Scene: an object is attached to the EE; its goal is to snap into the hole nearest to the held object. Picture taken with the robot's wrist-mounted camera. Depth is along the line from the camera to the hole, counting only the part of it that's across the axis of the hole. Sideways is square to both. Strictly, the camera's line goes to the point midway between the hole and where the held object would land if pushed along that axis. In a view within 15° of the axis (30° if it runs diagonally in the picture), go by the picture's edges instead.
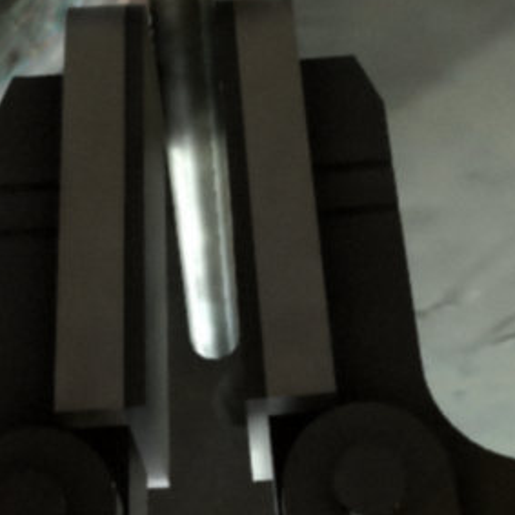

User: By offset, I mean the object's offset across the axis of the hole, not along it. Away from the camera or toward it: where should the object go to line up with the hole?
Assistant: Away from it
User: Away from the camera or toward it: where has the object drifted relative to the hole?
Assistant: Toward it
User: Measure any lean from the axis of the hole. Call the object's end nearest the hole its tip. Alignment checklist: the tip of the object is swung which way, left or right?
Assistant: left
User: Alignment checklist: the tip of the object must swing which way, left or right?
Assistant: right
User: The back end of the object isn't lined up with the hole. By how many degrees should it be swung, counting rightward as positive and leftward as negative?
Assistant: -9°
